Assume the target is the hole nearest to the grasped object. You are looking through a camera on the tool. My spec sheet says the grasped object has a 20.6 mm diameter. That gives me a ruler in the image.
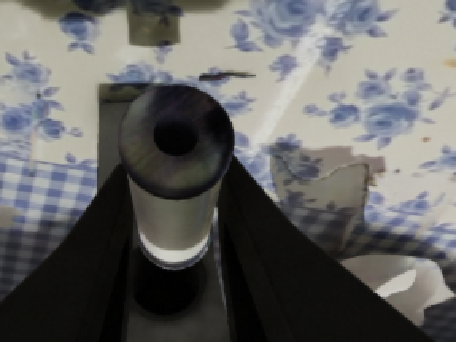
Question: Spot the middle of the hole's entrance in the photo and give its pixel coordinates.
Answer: (164, 276)
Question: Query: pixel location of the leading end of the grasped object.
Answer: (174, 227)
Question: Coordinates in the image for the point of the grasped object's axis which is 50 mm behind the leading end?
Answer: (175, 155)
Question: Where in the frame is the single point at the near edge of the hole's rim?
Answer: (164, 315)
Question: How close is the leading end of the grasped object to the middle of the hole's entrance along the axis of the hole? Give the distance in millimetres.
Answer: 24.0 mm
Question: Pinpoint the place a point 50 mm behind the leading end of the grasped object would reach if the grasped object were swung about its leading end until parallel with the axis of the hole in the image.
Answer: (173, 92)
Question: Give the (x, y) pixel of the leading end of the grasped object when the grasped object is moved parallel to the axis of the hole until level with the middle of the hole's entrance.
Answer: (174, 273)
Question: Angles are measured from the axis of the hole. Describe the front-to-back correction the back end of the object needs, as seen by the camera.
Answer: Leaning away from the camera
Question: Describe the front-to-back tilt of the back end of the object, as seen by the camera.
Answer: Leaning toward the camera
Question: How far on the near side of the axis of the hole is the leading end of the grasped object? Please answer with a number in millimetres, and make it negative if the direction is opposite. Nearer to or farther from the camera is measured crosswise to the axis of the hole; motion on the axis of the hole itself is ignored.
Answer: -0.6
